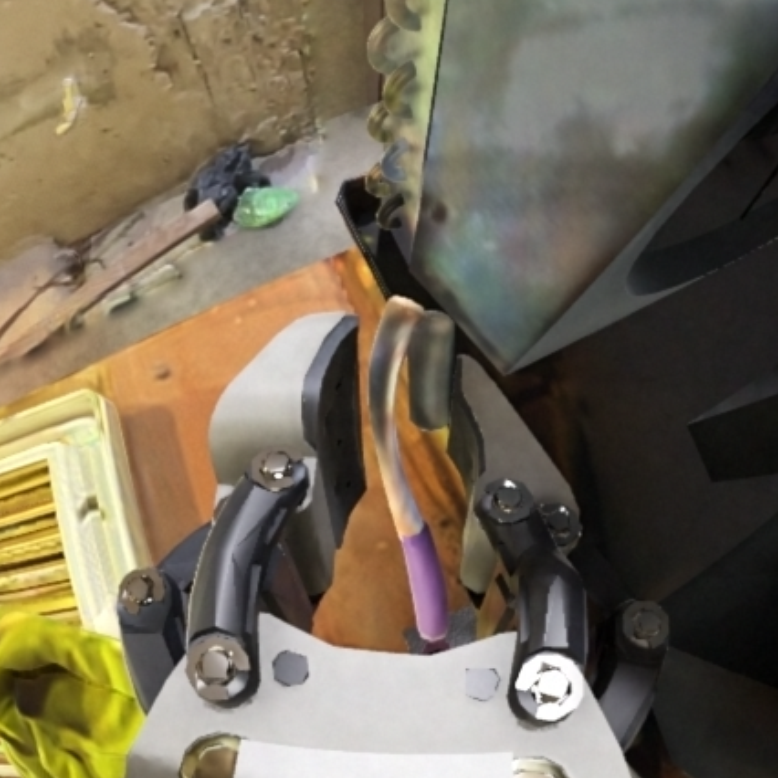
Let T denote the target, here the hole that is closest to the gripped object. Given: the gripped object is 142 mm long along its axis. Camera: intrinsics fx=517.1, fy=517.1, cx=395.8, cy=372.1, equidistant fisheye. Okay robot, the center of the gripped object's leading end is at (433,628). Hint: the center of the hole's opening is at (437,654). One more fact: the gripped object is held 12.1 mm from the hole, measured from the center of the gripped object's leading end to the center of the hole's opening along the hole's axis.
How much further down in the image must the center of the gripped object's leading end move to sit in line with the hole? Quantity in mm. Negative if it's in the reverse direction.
9

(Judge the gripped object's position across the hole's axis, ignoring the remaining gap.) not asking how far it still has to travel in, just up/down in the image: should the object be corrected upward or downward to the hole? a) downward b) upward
a

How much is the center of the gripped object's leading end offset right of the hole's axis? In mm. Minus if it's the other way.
-1

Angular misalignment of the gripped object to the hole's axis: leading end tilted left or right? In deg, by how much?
Right, 0.9 deg

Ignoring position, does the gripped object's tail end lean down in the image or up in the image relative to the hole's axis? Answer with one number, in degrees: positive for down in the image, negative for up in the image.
-15.3

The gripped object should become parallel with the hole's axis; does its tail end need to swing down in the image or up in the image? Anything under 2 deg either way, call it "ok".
Down

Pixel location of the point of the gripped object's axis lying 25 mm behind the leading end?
(429,595)

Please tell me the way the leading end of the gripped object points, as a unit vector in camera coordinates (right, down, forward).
[0.11, 0.86, 0.51]

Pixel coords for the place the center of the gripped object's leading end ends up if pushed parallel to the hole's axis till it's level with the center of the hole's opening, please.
(434,635)

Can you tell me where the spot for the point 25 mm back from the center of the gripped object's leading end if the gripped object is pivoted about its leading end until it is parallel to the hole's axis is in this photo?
(431,610)
